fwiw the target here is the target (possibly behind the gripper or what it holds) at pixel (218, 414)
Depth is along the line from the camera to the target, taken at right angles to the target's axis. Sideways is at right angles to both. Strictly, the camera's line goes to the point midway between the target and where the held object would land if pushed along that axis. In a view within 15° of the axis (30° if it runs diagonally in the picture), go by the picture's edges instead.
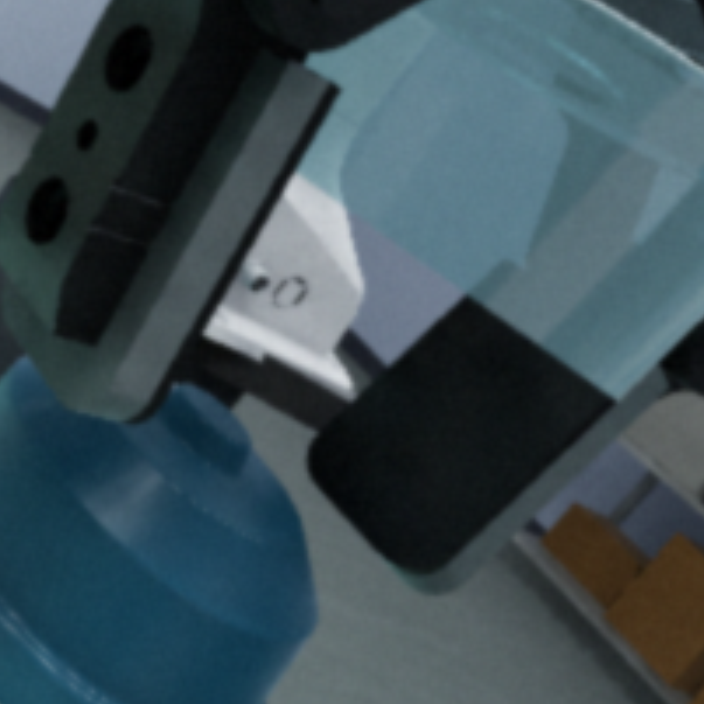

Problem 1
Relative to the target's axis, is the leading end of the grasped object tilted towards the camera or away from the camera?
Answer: towards
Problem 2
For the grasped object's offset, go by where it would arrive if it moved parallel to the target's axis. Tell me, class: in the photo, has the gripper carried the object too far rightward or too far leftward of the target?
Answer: It has carried it too far rightward.
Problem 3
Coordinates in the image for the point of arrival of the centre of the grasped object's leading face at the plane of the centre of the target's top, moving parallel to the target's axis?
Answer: (240, 445)
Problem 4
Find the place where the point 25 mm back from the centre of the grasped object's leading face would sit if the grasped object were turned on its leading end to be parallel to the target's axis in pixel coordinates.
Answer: (555, 60)
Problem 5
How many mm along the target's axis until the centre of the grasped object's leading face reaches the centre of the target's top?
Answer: 27.9 mm
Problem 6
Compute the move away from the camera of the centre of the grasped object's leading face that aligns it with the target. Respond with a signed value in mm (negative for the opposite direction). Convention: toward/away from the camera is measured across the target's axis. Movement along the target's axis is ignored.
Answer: 3.5
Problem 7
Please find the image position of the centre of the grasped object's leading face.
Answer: (401, 248)
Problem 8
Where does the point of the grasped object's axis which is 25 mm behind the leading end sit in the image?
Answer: (544, 56)
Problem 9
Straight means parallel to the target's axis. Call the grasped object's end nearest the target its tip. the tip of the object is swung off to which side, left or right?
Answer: right
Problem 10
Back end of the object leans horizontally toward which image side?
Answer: Left
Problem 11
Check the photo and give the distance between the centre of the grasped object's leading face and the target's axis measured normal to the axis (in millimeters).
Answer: 5.1 mm
